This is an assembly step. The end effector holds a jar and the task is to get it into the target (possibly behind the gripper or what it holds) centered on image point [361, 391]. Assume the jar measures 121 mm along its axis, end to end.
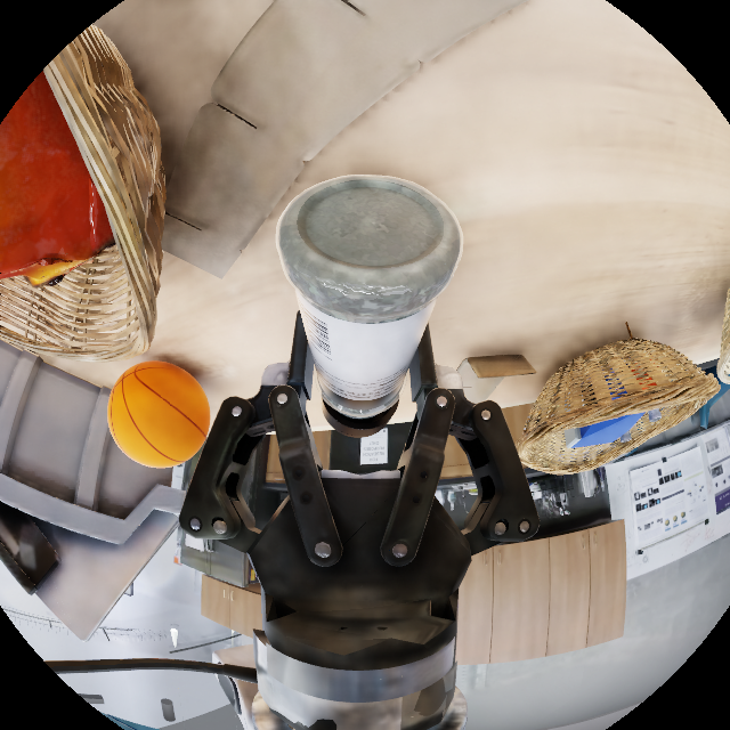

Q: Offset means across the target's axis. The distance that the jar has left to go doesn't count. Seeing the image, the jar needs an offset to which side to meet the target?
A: The right
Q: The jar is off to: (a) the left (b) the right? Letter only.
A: a
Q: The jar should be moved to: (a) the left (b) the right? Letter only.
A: b
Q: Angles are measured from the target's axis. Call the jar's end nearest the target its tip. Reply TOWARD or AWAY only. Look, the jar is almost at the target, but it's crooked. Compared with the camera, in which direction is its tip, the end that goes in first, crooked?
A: AWAY
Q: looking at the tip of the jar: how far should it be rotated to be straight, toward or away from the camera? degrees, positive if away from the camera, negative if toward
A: -7°
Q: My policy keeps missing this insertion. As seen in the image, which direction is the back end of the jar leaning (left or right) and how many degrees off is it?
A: Left, 5 degrees
